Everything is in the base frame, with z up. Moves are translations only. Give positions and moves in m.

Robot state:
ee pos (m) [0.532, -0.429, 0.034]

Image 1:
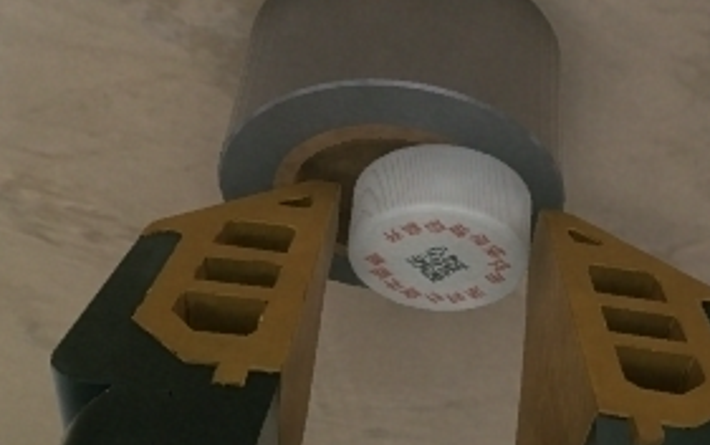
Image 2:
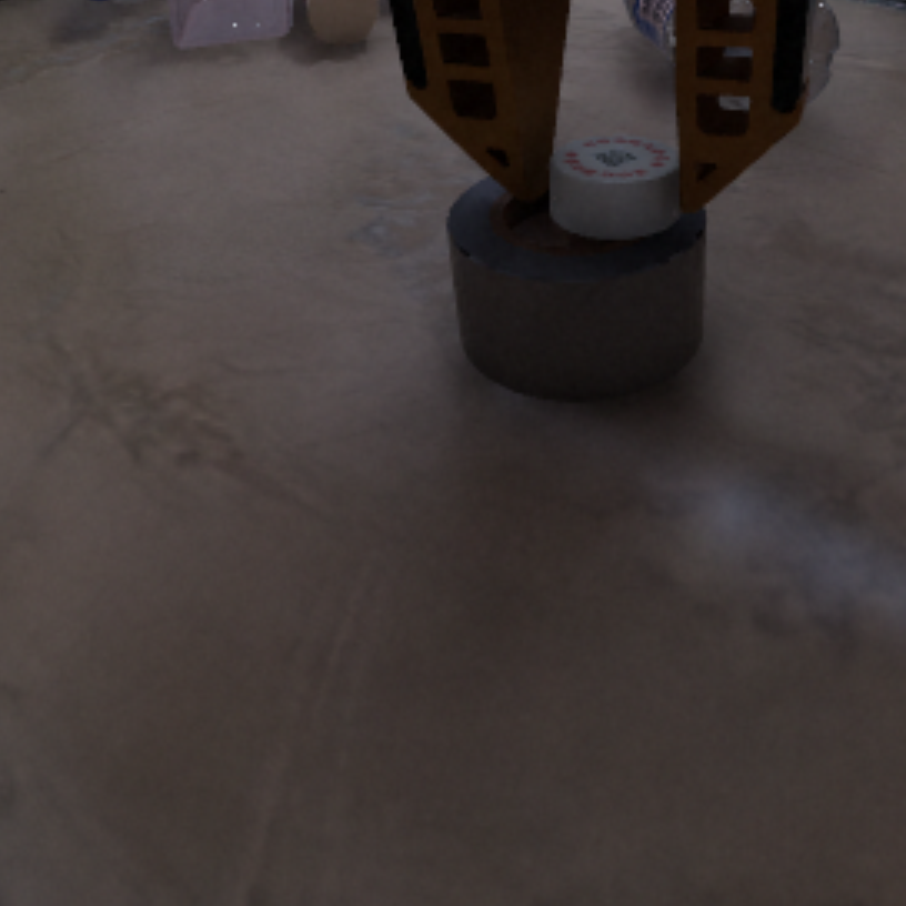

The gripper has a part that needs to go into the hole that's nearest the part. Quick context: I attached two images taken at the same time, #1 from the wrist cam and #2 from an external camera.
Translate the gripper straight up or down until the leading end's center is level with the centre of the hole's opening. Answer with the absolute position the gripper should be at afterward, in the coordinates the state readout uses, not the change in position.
[0.532, -0.429, 0.033]
